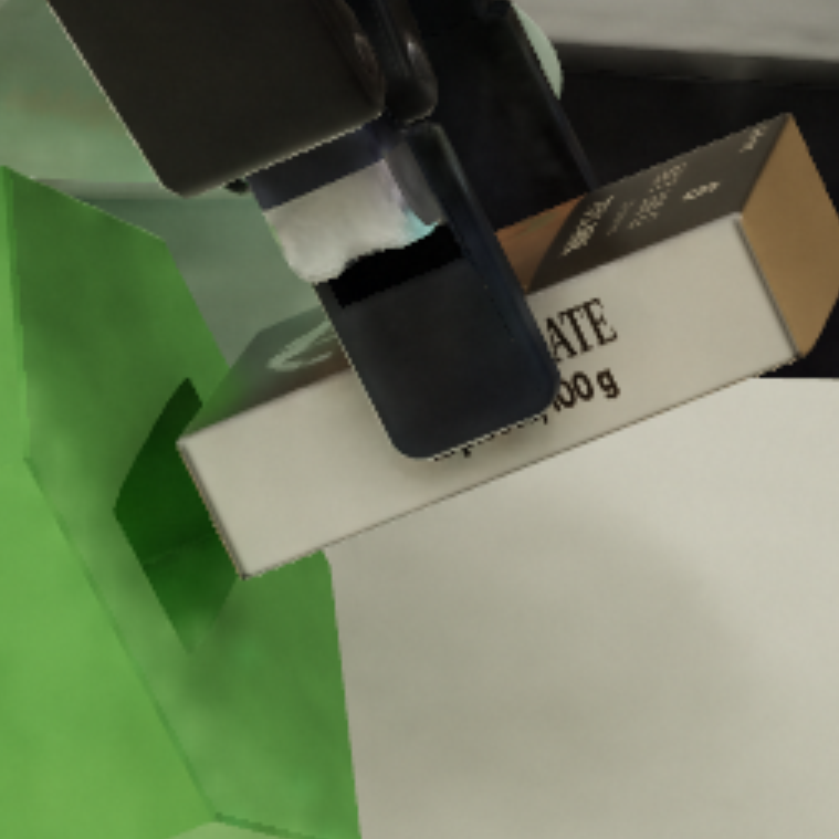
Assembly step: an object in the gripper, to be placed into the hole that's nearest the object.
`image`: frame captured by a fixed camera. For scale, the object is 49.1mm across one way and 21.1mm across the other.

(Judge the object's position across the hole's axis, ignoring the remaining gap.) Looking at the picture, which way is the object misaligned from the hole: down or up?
Up

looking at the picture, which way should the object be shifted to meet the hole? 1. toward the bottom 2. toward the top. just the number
1

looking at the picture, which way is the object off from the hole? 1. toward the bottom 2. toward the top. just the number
2

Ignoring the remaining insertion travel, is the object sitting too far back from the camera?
No.

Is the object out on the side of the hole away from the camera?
No
